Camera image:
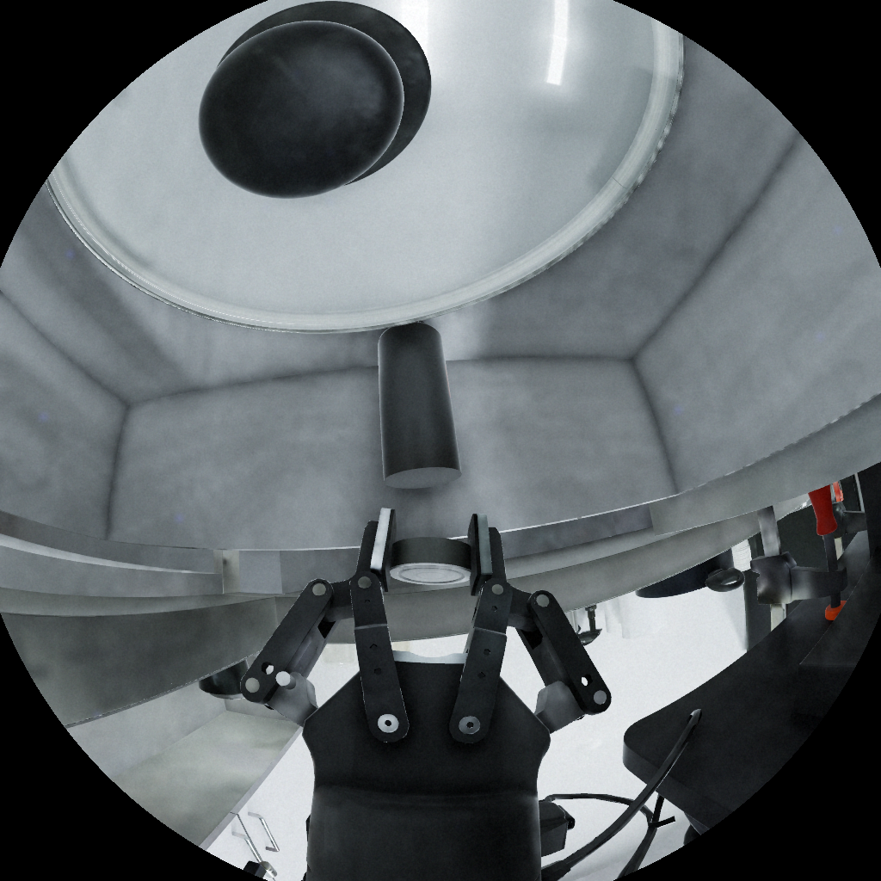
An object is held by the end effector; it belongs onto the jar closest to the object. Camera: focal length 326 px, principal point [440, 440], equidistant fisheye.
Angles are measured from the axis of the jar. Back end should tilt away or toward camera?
away

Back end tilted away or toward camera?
toward

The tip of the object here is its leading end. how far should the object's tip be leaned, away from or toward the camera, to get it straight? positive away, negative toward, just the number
-16°

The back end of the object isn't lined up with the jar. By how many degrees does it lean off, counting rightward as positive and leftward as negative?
-8°

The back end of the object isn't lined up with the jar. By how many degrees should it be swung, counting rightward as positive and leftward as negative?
+8°

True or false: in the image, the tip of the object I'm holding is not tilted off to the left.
True
